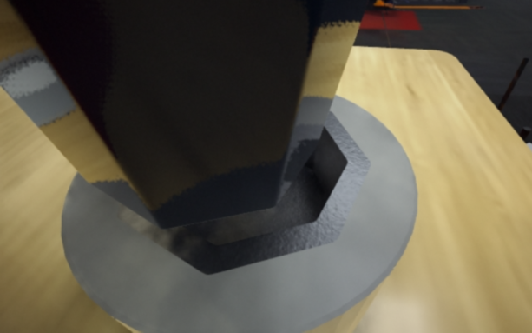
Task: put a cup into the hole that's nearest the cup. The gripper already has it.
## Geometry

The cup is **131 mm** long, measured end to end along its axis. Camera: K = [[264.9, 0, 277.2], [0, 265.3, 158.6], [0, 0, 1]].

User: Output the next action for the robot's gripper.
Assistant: Swing the cup's tail end 4 deg left and 5 deg farther from the camera, pivoting on its bottom. Shift the cup 9 mm right and 9 mm farther from the camera. Then guide it straight in.

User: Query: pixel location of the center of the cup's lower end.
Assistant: x=208, y=132

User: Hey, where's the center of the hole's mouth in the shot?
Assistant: x=246, y=153

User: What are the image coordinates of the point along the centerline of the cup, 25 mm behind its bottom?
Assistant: x=192, y=29

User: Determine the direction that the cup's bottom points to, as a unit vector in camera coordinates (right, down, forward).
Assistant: [-0.07, 0.68, 0.73]

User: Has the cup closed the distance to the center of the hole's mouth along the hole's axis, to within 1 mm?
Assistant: no

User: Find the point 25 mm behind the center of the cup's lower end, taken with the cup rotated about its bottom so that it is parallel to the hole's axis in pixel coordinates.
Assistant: x=183, y=26

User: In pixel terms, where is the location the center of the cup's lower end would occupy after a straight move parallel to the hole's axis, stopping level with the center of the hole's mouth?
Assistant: x=219, y=178
